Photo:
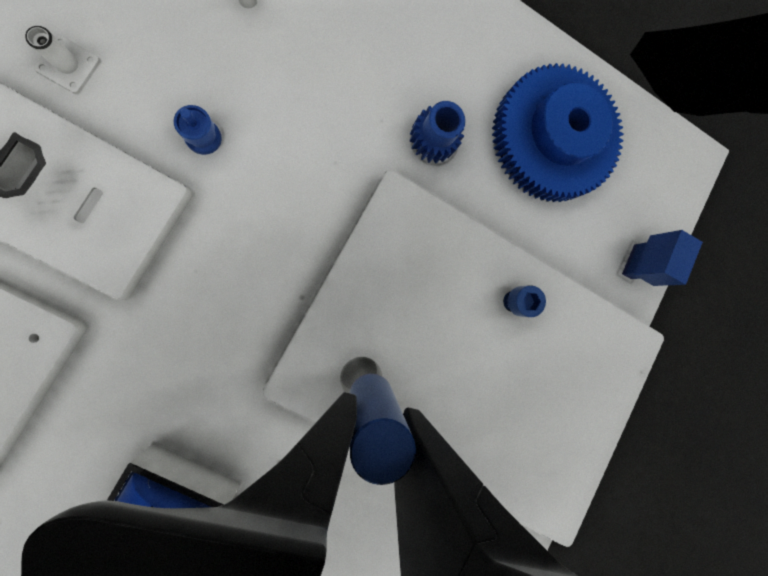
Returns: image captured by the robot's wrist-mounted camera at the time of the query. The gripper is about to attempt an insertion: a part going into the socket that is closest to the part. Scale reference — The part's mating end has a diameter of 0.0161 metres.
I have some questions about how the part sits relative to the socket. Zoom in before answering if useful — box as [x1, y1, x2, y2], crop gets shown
[280, 350, 430, 500]
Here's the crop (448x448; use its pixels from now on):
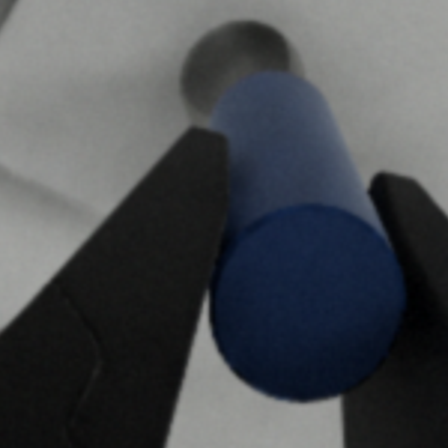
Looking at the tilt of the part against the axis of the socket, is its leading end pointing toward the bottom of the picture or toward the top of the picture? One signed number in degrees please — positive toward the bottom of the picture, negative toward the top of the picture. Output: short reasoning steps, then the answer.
Leading end at x=271, y=134
30 mm back along its center line: x=289, y=218
If it were straight, that would be at x=312, y=210
The difference has a component of 6.5 px toward the bottom of the picture
At about 10.33 px/mm, that's 6.5 / 10.33 = 0.6 mm
Its tail end leans asin(0.6 / 30) = 1° that way, so its leading end points toward the top of the picture
So: -1
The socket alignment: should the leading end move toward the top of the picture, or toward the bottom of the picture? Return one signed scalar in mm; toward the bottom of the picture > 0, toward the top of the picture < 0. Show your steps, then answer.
Leading end at x=271, y=134, socket at x=243, y=83
Gap along the axis ≈ 13.7 mm
Pushed straight in, it lands at x=258, y=108
Its miss has a component of 26.3 px toward the bottom of the picture
Scale that way ≈ 7.42 px/mm
Offset = 26.3 / 7.42 = 3.5 mm
So: -3.5
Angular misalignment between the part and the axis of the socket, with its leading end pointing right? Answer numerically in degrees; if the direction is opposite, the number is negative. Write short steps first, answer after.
Leading end at x=271, y=134
30 mm back along its center line: x=289, y=218
If it were straight, that would be at x=312, y=210
The difference has a component of 22.6 px left
At about 10.12 px/mm, that's 22.6 / 10.12 = 2.2 mm
Its tail end leans asin(2.2 / 30) = 4° that way, so its leading end points right
So: 4
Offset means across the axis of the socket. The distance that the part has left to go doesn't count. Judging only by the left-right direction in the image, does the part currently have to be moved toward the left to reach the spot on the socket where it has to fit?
Yes
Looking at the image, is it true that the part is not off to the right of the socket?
No
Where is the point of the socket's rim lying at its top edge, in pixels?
x=243, y=20
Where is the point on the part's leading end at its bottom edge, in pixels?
x=271, y=199
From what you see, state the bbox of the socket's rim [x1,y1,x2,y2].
[180, 20, 304, 145]
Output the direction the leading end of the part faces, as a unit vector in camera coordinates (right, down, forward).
[-0.09, 0.01, 1.00]
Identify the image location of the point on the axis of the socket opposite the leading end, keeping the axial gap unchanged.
x=254, y=106
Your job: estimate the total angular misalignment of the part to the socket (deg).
4°
